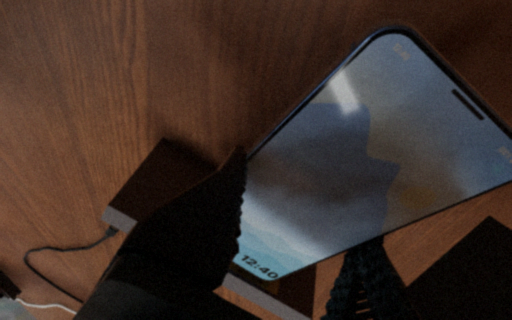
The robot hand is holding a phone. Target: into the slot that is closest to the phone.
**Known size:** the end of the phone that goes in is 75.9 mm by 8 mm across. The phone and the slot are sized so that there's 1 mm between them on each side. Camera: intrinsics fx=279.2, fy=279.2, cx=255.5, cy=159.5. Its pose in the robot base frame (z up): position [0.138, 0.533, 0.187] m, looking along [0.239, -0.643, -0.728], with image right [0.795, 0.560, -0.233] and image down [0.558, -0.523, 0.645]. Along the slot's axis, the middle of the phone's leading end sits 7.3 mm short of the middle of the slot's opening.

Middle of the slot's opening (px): [225, 256]
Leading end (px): [225, 252]
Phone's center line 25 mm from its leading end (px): [245, 239]
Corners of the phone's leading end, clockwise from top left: [185, 222], [265, 270], [262, 281], [180, 232]
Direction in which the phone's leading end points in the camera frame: [-0.56, 0.53, 0.64]
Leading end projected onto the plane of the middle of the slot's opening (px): [220, 255]
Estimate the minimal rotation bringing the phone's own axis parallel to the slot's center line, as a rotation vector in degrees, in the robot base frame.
[0, 0, 0]
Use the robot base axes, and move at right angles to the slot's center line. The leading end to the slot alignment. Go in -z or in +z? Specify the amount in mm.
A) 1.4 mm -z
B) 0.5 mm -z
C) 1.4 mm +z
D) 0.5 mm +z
A
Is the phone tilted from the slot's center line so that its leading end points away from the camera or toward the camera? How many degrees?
0°
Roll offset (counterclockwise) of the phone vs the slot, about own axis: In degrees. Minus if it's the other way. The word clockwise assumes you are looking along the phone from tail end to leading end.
-1
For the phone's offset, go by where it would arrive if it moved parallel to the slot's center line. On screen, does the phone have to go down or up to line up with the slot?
Down
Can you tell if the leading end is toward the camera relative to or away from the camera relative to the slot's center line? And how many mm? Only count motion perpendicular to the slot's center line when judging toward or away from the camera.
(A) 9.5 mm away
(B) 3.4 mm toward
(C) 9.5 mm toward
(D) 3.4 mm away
B
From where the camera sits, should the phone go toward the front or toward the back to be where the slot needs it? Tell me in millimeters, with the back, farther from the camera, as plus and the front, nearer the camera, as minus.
+3.4 mm
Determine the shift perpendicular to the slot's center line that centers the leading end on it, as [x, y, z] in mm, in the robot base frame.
[3.9, 0.0, -1.4]
